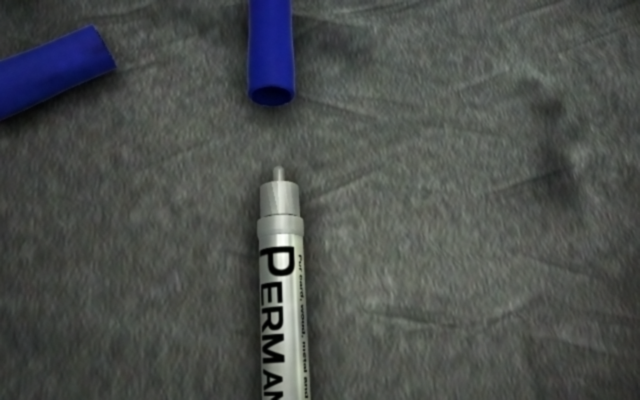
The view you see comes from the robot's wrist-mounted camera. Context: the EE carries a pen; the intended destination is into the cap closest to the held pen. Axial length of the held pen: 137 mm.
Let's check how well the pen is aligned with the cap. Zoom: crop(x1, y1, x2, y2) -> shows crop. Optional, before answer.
crop(140, 40, 450, 350)
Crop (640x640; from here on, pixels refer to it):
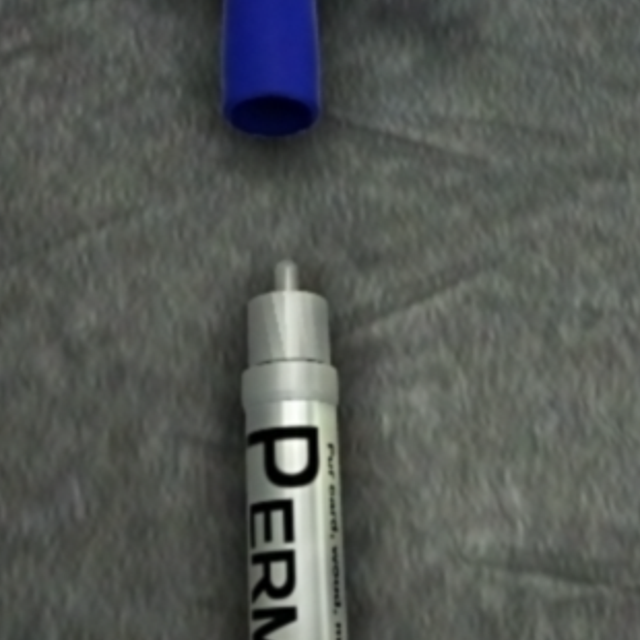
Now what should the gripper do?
Swing the pen's tail end 3 degrees away from the camera, pivoting on its leading end. Shift the pen 2.0 mm left. Then push it straight in.
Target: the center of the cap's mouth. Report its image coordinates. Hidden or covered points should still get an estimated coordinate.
(271, 116)
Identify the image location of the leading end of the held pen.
(286, 260)
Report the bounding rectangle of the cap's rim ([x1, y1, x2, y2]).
[229, 95, 313, 135]
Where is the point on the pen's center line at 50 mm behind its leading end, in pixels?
(296, 573)
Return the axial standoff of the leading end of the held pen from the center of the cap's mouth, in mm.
26.0 mm
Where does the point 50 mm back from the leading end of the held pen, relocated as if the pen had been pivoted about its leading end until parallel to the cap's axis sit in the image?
(292, 574)
